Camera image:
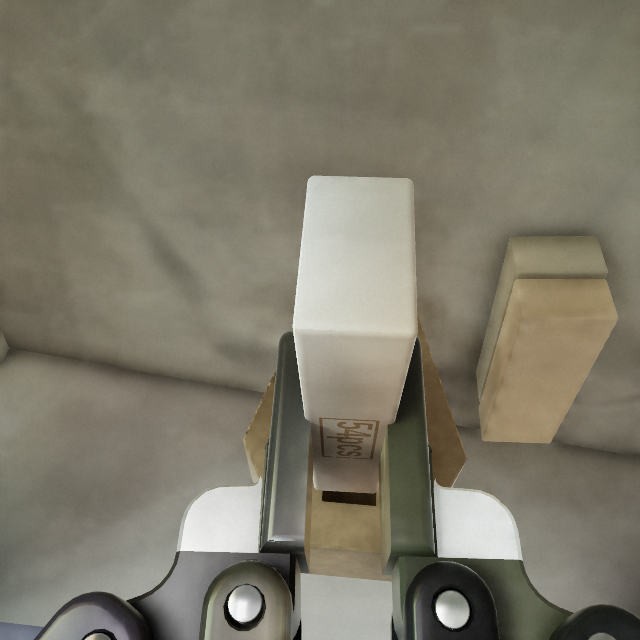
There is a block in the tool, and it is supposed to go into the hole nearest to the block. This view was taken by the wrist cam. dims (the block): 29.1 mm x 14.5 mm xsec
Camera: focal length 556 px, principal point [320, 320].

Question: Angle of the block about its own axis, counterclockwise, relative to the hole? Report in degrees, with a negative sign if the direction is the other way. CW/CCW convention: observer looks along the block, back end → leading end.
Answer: +1
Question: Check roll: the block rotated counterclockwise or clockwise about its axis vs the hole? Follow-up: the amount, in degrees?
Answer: counterclockwise, 1°
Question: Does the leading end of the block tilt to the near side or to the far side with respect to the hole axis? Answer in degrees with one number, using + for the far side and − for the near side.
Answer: +8
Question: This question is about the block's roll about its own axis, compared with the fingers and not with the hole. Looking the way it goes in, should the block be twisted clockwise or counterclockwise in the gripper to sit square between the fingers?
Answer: It should be twisted counterclockwise in the gripper.
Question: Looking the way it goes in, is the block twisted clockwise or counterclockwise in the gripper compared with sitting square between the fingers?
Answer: It's twisted clockwise in the gripper.
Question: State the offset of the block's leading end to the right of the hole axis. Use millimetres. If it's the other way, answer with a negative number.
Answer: -2.1
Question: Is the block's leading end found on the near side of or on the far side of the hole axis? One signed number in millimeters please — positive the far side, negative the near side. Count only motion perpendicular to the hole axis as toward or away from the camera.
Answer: -3.4
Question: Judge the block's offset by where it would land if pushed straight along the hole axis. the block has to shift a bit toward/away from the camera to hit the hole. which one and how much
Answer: away, 3.4 mm
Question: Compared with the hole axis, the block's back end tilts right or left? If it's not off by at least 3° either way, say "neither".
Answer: neither
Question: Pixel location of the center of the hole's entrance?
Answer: [354, 447]
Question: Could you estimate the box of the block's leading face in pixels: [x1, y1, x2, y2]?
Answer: [313, 375, 378, 494]
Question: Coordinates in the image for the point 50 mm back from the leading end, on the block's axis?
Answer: [353, 330]
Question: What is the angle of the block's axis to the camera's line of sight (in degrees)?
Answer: 19°
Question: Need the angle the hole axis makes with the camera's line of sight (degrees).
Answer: 25°
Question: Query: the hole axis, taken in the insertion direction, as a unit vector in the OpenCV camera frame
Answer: [-0.01, 0.61, 0.79]
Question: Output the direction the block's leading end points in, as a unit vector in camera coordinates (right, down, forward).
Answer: [0.03, 0.50, 0.86]
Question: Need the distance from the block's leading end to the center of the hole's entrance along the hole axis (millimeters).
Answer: 15.8 mm
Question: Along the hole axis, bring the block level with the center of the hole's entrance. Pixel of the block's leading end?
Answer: [345, 458]
